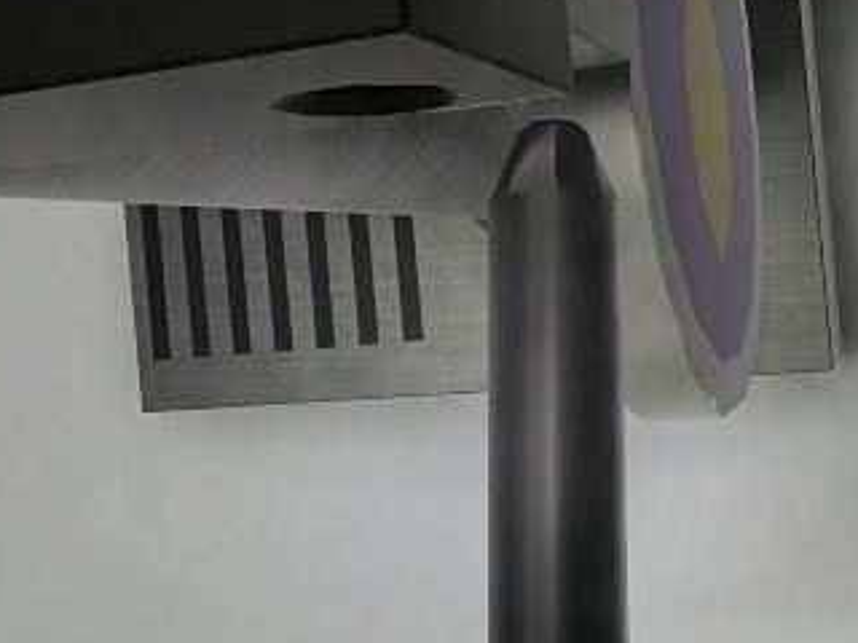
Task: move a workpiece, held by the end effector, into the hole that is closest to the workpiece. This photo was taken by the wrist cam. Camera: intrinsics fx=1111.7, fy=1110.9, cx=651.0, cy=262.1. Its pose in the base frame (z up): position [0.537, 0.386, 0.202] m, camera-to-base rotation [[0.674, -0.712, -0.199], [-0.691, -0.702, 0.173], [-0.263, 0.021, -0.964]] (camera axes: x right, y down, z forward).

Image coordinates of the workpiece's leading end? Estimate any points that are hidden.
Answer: [553, 126]

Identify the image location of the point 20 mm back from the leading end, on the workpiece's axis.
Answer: [558, 536]

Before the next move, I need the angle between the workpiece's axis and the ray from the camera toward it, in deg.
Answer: 73°

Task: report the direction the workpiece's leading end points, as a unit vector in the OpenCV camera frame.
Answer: [-0.03, -0.98, 0.17]

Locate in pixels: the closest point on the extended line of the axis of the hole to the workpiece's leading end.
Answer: [373, 145]

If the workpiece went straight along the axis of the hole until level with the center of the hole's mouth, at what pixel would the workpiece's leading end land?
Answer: [548, 75]

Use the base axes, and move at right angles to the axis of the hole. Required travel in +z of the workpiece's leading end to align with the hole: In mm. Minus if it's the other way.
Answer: 1.6

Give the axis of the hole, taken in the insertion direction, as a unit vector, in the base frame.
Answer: [0.65, 0.76, 0.00]

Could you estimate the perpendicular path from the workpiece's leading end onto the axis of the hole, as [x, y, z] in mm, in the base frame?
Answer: [-7.0, 6.0, 1.6]

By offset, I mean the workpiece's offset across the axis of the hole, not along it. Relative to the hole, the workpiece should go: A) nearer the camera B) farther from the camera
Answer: B

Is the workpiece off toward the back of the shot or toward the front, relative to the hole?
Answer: Toward the front

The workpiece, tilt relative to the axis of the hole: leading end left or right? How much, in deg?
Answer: right, 5°

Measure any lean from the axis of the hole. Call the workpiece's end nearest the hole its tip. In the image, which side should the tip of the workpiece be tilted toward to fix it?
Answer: Left

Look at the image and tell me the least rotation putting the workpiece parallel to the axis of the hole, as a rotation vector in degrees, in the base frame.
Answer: [8, -7, 1]

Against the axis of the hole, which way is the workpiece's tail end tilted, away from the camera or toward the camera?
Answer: toward

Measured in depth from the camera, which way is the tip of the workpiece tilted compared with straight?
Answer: Away from the camera
